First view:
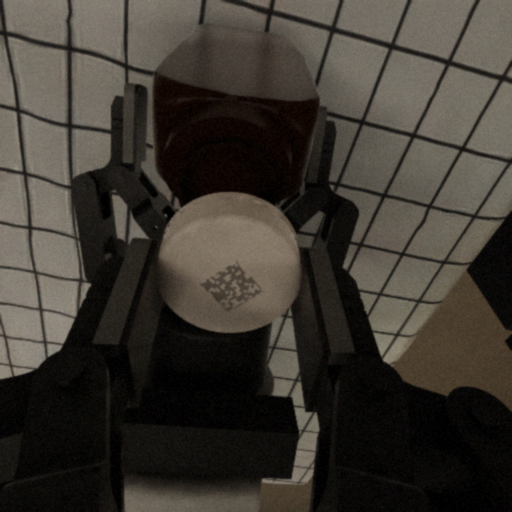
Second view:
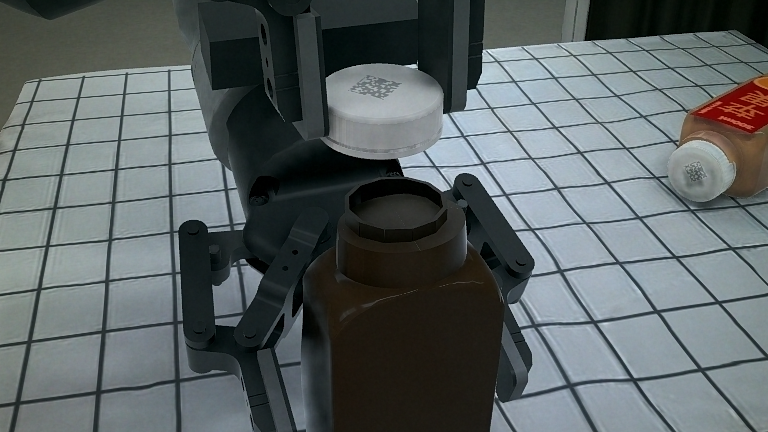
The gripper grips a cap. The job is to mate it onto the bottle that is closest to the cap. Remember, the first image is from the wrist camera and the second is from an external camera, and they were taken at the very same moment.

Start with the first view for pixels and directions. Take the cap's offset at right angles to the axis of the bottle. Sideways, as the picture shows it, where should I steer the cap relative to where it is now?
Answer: Further left

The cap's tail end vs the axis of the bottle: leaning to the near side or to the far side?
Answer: Near side

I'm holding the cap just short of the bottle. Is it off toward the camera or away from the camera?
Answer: It's off away from the camera.

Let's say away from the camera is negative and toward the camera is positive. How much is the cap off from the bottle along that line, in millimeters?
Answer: -7 mm

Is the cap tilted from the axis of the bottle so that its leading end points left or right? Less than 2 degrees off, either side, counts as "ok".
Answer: ok
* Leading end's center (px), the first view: (230, 254)
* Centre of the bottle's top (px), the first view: (227, 192)
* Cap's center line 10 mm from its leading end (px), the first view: (229, 275)
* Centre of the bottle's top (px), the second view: (395, 201)
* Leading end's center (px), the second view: (379, 127)
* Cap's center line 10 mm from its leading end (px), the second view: (380, 97)
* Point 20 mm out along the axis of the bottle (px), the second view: (395, 144)
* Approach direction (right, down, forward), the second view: [0.00, 0.85, 0.53]
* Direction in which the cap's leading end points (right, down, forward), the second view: [-0.01, 0.81, 0.58]
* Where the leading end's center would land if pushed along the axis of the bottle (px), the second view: (380, 192)
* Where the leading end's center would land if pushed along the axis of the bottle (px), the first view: (233, 211)

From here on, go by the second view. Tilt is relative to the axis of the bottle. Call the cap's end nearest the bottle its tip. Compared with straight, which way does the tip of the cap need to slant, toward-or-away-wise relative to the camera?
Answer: Toward the camera

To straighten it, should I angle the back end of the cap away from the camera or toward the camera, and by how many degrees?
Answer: Away from the camera, 4 degrees
